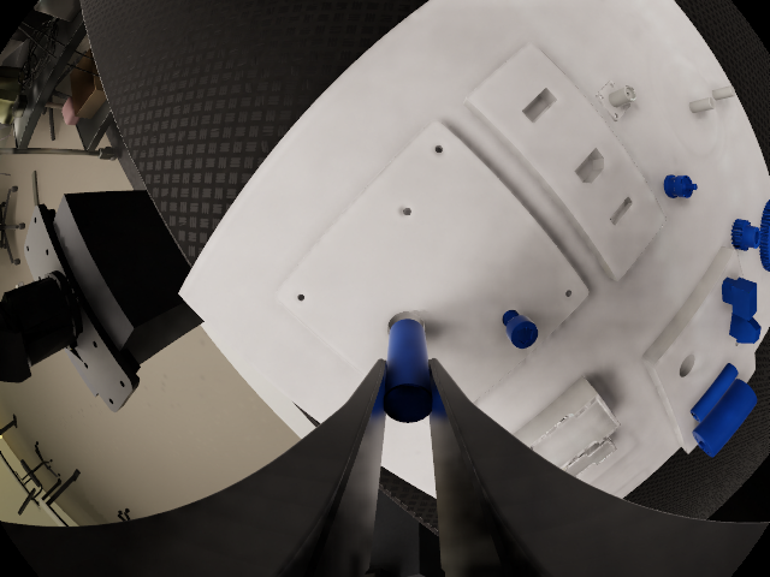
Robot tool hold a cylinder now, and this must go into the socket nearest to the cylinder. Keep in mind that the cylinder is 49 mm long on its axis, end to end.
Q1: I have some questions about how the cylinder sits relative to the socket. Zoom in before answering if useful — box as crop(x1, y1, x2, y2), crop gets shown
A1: crop(340, 310, 470, 440)
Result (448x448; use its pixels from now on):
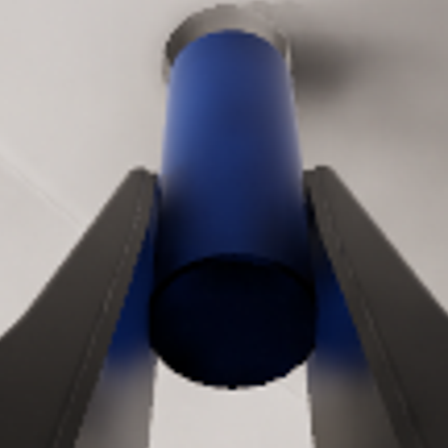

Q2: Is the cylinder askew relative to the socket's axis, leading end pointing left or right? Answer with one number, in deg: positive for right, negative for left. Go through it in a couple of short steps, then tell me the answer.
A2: Leading end at (230, 84)
30 mm back along its center line: (232, 212)
If it were straight, that would be at (230, 200)
The difference has a component of 2.1 px right
At about 9.73 px/mm, that's 2.1 / 9.73 = 0.2 mm
Its tail end leans asin(0.2 / 30) = 0° that way
Answer: 0

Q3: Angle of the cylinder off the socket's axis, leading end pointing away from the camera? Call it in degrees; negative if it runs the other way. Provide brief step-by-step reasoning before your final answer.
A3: If it were straight, the cylinder would be seen about 23° from end-on
It's seen about 26° from end-on
Its tail end leans 26 - 23 = 3° away from the camera, so its leading end points toward the camera
Answer: -3

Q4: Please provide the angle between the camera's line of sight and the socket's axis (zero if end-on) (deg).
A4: 22 degrees

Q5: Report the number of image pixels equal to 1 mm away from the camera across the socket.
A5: 7.0

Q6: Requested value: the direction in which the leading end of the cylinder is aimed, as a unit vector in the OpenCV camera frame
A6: [0.06, -0.31, 0.95]

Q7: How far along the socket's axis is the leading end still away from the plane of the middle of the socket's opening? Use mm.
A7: 5.0 mm

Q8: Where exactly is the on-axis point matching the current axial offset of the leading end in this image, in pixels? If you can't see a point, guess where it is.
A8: (226, 81)

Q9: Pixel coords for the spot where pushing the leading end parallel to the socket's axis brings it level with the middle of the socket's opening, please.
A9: (229, 69)
